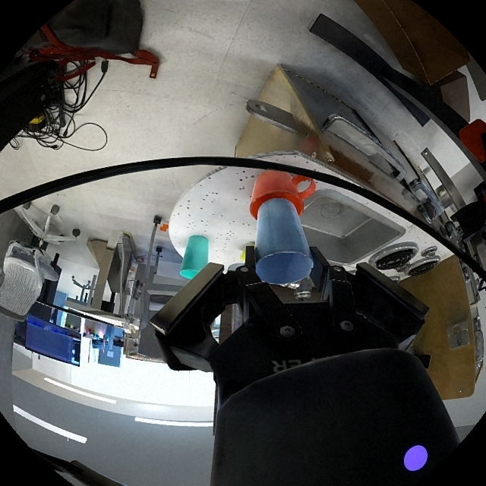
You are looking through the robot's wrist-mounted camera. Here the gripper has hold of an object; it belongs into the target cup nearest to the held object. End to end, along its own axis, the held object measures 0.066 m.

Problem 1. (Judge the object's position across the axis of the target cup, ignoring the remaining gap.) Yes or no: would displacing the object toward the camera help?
No

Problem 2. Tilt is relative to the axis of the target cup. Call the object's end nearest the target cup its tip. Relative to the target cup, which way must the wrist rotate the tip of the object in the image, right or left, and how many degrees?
Right, 2 degrees

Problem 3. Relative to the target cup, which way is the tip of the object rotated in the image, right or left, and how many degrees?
Left, 2 degrees

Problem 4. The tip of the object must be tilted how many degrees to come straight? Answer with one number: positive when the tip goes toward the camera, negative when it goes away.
+10°

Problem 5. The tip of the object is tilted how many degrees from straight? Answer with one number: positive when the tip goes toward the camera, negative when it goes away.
-10°
